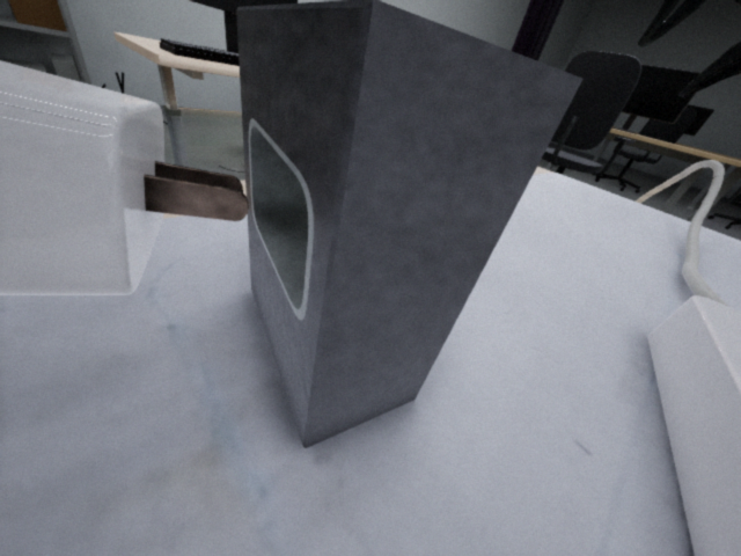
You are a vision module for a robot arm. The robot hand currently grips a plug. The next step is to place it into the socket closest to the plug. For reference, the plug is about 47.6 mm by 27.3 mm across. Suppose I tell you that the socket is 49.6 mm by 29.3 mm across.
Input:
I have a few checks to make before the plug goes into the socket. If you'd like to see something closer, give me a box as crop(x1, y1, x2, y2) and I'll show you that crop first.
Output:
crop(0, 0, 460, 460)
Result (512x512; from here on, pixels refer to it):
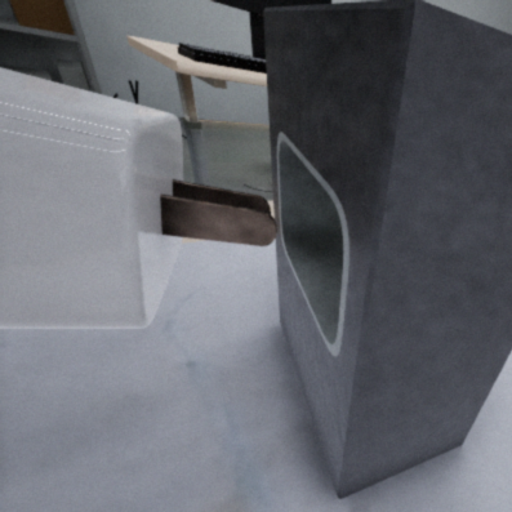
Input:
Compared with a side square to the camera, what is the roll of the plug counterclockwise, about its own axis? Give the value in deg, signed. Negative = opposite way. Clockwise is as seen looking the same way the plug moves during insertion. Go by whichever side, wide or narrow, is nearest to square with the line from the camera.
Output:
-15
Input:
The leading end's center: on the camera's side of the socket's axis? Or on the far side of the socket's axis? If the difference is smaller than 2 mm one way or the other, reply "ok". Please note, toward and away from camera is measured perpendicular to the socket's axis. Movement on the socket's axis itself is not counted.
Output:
Camera's side
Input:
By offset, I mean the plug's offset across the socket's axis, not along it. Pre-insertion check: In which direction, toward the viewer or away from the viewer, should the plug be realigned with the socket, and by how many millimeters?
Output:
Away from the viewer, 3 mm
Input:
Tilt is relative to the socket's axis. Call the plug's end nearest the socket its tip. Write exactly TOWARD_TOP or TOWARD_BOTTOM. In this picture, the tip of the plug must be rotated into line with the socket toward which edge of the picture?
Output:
TOWARD_TOP
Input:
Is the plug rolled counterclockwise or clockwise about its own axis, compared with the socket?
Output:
Counterclockwise
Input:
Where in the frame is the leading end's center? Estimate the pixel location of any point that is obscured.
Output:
(273, 221)
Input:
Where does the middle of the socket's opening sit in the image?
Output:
(303, 234)
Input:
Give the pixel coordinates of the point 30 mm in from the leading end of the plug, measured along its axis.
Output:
(61, 188)
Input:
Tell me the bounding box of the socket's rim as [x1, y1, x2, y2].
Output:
[279, 141, 343, 344]
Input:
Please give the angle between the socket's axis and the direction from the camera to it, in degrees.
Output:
78 degrees
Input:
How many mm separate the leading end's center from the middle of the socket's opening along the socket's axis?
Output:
6 mm
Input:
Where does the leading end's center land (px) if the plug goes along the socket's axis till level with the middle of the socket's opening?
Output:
(305, 221)
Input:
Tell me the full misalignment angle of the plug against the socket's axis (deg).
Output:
10 degrees
